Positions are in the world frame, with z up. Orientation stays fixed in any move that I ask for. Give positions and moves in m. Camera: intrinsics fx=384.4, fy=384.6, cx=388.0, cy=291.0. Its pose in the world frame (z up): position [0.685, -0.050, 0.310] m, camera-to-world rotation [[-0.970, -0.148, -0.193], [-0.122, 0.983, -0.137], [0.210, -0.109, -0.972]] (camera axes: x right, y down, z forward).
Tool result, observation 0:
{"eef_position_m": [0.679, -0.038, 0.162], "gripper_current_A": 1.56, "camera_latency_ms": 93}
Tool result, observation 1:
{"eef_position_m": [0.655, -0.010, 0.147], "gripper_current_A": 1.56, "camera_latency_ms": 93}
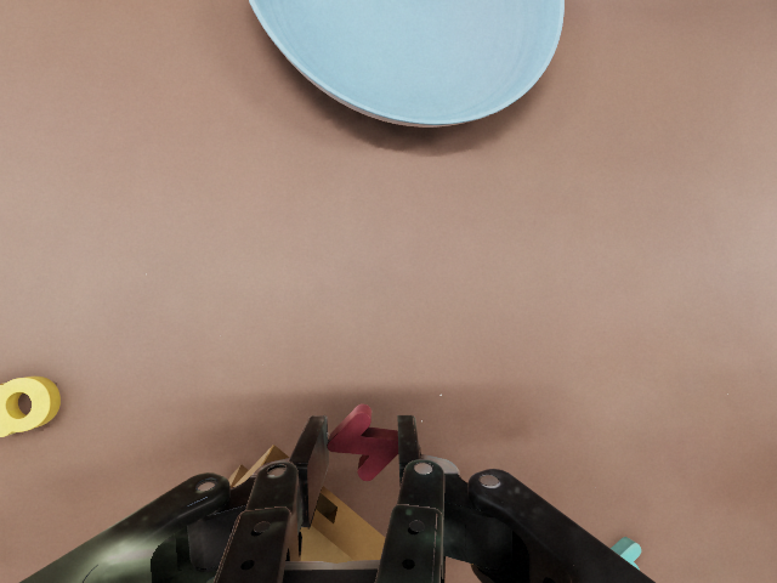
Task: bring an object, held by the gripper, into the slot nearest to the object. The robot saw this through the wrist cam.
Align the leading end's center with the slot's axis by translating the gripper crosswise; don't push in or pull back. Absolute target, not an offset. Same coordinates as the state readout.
[0.659, -0.009, 0.156]
